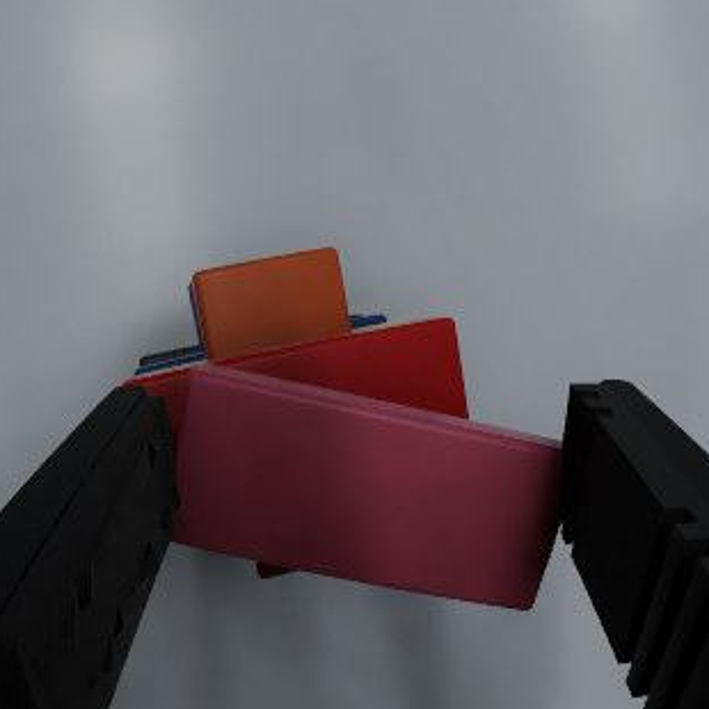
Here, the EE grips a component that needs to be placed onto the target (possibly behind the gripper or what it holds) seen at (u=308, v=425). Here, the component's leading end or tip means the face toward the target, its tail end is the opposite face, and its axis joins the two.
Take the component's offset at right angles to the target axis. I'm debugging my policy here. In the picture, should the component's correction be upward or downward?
Upward
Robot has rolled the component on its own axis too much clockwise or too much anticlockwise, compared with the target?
clockwise
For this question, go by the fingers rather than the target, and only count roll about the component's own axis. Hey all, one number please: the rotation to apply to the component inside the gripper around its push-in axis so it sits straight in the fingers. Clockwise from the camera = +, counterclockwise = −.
-13°
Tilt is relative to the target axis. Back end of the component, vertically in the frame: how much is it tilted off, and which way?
4°, down
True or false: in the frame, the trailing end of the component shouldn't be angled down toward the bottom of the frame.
True
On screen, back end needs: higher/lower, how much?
Higher, 4°
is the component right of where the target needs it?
yes
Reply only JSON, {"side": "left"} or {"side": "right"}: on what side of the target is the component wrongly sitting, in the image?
{"side": "right"}
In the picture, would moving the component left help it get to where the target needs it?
Yes
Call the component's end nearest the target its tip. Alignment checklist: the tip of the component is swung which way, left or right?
right
